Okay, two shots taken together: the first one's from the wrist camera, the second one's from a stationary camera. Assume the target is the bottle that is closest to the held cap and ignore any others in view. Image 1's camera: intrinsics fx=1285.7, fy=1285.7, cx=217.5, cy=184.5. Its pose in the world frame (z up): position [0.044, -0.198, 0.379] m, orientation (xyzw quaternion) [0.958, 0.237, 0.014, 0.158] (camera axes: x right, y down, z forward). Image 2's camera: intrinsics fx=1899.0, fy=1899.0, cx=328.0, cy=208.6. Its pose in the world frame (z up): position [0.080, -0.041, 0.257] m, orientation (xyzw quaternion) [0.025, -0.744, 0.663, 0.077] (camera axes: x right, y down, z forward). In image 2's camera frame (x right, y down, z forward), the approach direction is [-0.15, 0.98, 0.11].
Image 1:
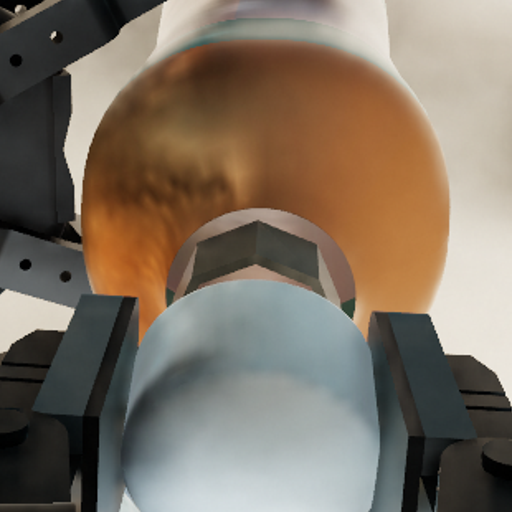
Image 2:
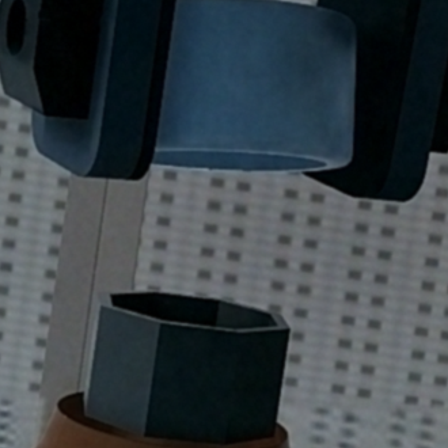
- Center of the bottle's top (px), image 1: (254, 336)
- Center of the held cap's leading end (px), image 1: (254, 375)
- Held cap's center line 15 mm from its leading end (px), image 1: (251, 459)
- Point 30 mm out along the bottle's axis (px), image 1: (249, 447)
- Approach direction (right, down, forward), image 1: [0.05, -0.31, 0.95]
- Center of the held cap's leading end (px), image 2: (226, 161)
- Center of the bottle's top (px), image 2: (193, 309)
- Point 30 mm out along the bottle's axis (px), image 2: (229, 61)
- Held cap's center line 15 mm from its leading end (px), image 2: (231, 34)
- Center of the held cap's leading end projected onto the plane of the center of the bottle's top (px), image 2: (204, 315)
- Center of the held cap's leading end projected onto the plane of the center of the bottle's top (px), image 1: (257, 313)

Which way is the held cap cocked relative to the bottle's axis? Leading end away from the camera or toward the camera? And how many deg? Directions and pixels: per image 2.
Toward, 11 degrees

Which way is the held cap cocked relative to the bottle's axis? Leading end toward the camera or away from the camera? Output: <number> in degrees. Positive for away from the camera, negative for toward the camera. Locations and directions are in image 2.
-11

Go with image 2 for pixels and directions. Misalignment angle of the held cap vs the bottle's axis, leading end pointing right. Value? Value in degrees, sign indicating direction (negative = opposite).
6

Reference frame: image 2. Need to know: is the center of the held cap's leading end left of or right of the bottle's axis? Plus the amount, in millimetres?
Right, 1.4 mm

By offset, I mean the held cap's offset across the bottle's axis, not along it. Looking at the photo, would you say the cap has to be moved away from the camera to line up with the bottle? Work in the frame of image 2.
Yes

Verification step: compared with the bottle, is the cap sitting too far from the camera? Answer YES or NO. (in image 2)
NO
